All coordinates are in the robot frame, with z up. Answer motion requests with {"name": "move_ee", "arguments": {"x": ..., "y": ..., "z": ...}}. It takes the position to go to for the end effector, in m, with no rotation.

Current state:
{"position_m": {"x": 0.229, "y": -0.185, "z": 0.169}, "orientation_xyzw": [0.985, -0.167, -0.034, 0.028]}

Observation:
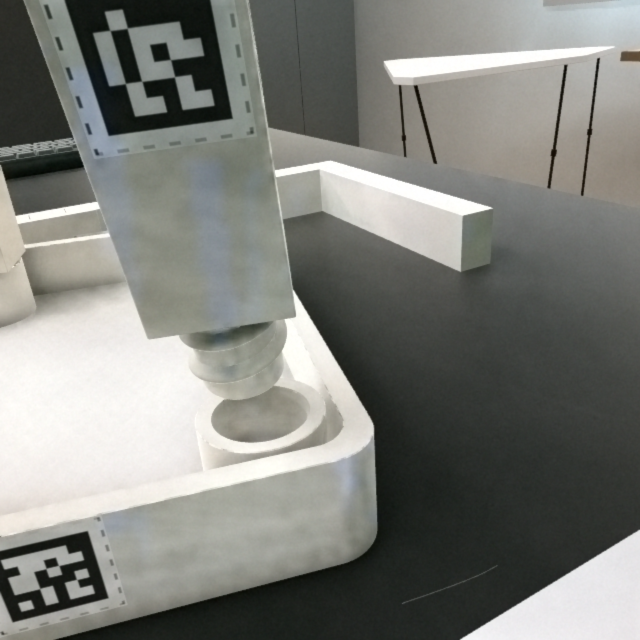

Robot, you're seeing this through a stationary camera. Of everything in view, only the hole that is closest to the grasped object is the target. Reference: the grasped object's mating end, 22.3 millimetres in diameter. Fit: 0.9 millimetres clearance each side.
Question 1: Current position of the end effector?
{"x": 0.229, "y": -0.185, "z": 0.169}
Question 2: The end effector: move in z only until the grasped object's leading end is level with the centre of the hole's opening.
{"name": "move_ee", "arguments": {"x": 0.229, "y": -0.185, "z": 0.158}}
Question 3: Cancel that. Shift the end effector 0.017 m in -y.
{"name": "move_ee", "arguments": {"x": 0.229, "y": -0.202, "z": 0.169}}
